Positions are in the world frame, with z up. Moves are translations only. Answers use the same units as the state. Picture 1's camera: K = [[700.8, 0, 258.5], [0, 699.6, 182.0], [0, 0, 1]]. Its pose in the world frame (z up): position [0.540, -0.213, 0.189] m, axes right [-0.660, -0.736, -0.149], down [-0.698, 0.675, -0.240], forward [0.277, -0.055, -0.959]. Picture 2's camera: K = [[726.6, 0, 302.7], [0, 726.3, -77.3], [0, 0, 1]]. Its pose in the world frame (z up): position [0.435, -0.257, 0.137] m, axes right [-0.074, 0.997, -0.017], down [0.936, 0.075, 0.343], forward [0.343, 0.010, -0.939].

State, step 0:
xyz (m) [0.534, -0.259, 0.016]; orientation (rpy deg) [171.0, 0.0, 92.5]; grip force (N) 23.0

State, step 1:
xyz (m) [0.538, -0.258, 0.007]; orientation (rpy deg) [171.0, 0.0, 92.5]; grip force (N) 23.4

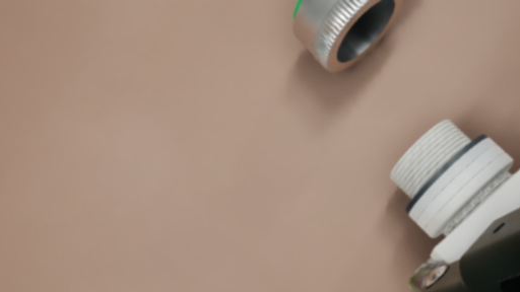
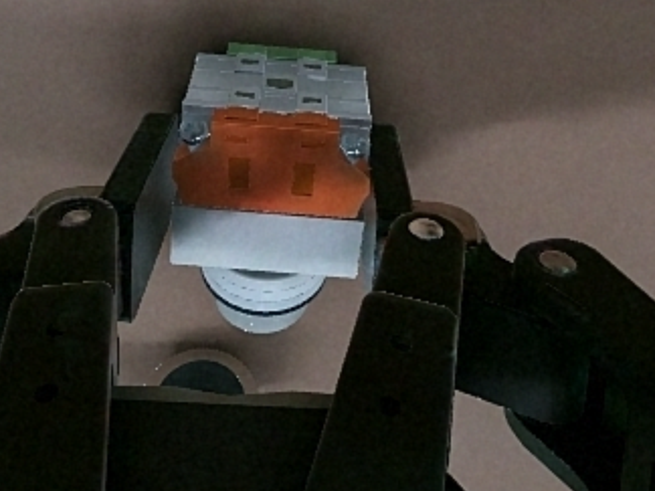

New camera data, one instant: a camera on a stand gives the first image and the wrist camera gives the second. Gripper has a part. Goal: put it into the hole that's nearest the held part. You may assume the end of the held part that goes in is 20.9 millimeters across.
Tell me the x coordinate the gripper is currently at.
0.538 m
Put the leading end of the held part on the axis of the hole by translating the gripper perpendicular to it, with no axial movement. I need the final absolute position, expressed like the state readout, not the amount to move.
[0.538, -0.271, 0.010]
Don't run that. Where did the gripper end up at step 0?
[0.534, -0.259, 0.016]
